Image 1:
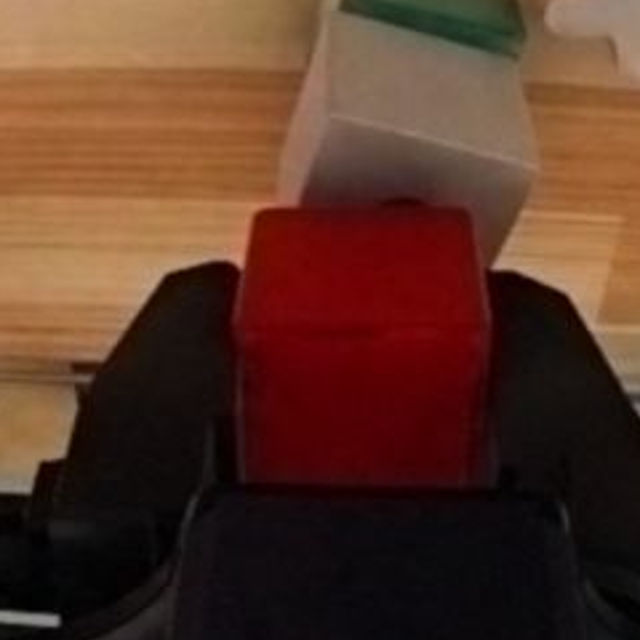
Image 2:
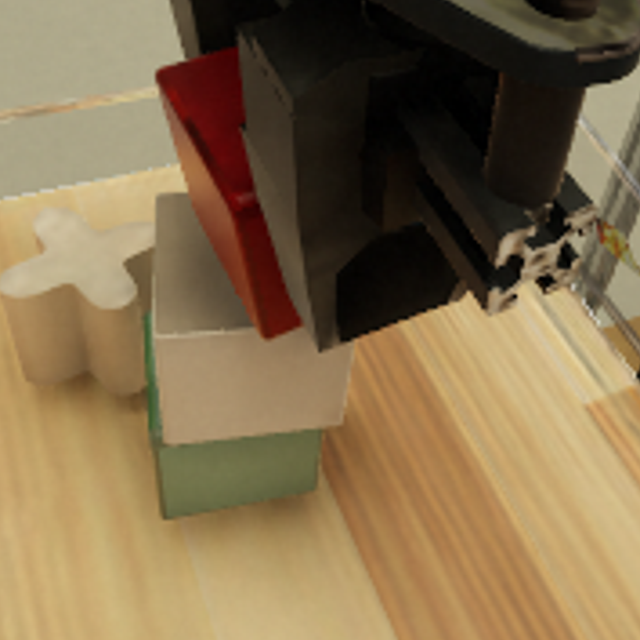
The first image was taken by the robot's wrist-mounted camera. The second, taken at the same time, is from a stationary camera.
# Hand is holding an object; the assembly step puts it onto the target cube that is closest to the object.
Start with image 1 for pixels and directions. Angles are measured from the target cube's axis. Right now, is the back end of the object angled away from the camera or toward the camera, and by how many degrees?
Toward the camera, 9.2 degrees
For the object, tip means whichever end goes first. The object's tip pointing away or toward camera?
away
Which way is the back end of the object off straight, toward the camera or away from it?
Toward the camera, by 9.2°.
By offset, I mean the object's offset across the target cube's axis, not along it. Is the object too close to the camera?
No.
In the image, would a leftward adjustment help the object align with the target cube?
No
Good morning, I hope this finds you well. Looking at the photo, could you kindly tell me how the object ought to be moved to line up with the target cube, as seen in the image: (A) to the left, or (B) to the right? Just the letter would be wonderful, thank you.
B
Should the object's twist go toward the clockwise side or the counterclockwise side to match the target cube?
clockwise
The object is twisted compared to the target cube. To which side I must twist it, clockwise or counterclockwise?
Clockwise
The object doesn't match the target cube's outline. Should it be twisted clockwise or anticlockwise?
clockwise
